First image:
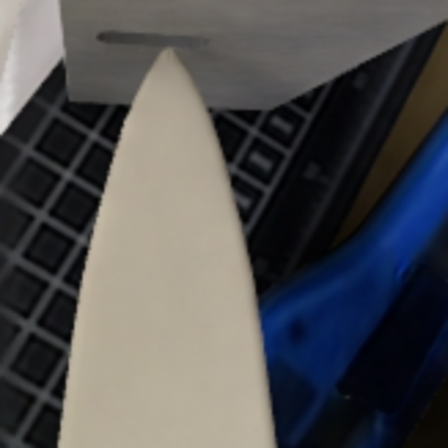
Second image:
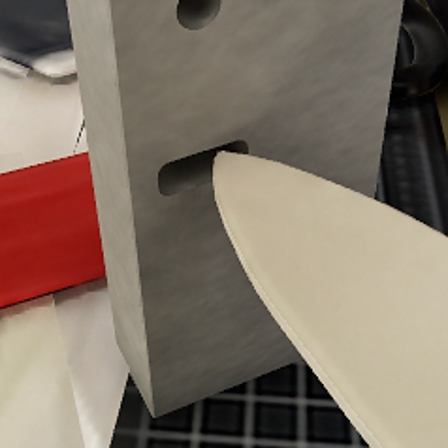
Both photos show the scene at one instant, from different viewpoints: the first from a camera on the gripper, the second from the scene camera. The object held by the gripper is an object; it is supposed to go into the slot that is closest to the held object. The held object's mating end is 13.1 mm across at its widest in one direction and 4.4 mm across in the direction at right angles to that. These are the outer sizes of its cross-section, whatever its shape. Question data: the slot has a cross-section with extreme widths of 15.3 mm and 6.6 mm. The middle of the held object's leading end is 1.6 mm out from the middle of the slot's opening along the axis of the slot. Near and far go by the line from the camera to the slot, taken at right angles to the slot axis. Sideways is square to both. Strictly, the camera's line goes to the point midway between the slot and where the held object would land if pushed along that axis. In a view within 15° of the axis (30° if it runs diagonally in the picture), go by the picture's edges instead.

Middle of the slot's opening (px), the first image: [153, 40]
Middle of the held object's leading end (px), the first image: [169, 49]
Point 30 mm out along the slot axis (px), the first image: [147, 265]
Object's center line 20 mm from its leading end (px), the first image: [168, 194]
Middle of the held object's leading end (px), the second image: [219, 160]
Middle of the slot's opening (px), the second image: [203, 168]
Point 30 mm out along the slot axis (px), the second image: [305, 298]
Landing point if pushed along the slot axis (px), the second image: [215, 155]
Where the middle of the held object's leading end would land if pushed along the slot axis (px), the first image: [169, 37]
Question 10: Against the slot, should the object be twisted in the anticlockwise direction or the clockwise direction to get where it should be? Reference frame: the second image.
clockwise
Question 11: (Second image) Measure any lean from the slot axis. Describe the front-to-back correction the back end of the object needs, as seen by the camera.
Leaning away from the camera
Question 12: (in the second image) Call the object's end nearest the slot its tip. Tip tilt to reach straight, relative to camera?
12° toward the camera.
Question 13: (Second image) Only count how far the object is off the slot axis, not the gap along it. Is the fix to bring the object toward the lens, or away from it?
Away from the lens, 1 mm.
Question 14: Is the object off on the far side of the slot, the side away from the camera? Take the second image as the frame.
No
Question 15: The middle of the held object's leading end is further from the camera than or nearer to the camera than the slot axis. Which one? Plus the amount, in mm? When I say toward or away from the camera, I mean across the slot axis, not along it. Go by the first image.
2 mm nearer
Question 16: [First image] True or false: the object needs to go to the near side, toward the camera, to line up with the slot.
False
